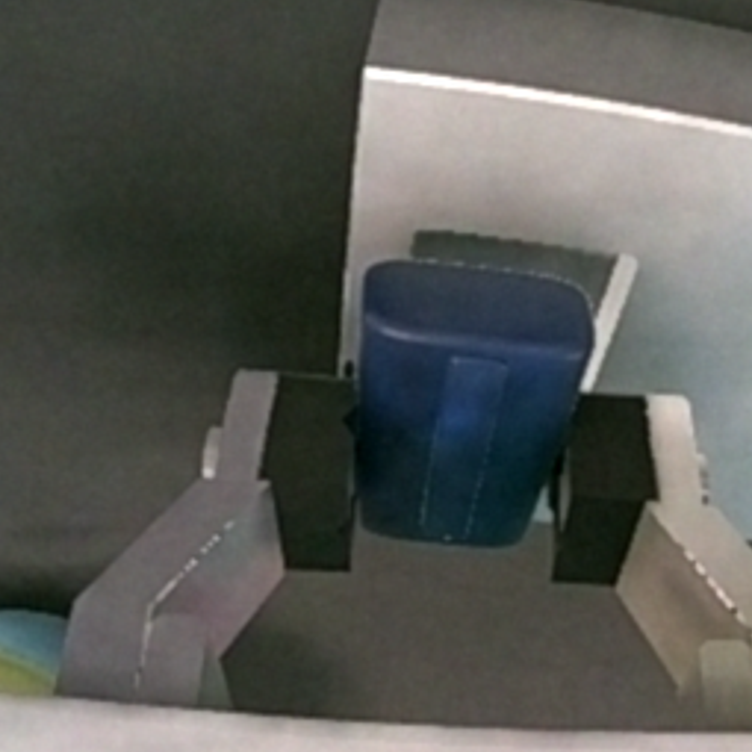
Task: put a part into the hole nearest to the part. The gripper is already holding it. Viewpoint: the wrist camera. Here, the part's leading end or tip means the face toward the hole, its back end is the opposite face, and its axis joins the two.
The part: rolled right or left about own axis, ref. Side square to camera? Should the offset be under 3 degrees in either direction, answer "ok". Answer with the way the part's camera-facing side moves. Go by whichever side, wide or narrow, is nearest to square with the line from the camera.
Right
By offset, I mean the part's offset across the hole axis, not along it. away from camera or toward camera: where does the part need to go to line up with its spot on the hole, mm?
away from camera, 3 mm
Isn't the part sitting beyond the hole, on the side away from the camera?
No
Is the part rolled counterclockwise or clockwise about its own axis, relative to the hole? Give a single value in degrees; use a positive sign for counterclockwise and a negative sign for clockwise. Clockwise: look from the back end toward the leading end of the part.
0.7
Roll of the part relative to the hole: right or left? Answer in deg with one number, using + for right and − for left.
-0.7
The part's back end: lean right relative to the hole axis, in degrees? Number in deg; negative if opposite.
-0.2
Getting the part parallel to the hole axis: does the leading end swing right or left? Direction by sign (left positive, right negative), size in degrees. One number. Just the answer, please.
0.2
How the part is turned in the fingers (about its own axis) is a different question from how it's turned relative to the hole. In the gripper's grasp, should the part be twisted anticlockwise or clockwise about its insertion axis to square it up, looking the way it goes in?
Anticlockwise
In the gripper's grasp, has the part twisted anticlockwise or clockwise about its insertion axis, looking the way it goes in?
Clockwise
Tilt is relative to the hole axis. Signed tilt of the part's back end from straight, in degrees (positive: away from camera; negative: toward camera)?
-2.5°
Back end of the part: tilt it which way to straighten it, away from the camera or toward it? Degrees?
Away from the camera, 2.5°
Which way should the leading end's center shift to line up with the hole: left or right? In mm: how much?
Right, 5 mm
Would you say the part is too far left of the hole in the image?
Yes
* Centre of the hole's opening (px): [500, 355]
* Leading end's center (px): [457, 377]
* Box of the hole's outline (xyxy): [385, 226, 640, 457]
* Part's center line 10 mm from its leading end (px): [454, 440]
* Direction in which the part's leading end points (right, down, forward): [0.00, -0.78, 0.63]
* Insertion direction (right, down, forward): [0.00, -0.81, 0.59]
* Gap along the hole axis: 7 mm
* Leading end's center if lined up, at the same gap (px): [499, 396]
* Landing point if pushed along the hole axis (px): [460, 335]
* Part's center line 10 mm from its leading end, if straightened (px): [454, 442]
